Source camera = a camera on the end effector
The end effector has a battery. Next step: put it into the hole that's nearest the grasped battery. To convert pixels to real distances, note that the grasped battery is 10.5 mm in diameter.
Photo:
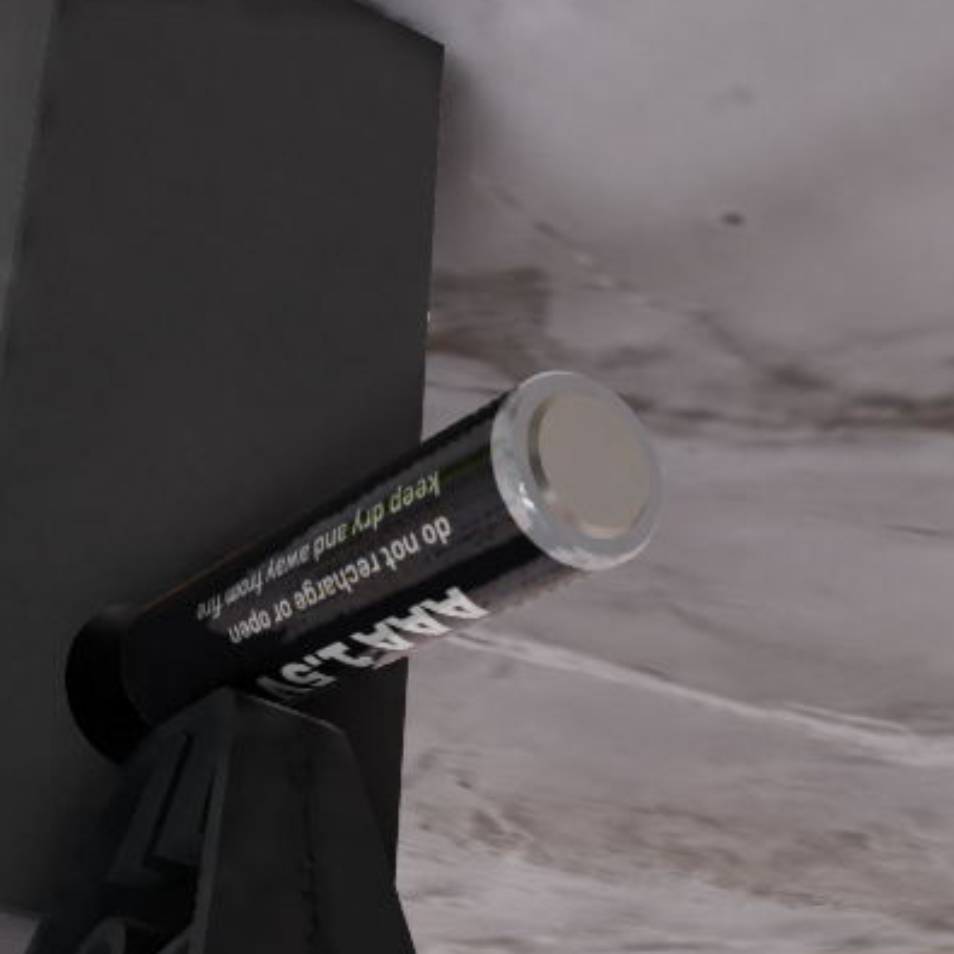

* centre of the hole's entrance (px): (143, 687)
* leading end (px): (174, 675)
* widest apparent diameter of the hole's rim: 174 px
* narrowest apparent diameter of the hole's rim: 148 px
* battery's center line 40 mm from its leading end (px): (534, 491)
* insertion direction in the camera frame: [-0.51, 0.27, 0.82]
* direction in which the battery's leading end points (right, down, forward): [-0.50, 0.29, 0.82]
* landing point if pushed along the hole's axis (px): (161, 680)

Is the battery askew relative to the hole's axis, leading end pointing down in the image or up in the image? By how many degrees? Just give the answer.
down, 1°

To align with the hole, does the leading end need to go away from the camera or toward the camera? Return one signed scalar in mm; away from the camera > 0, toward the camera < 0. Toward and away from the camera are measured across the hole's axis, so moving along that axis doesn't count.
-1.6

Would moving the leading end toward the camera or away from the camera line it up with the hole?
toward

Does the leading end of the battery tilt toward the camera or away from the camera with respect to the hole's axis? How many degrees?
0°
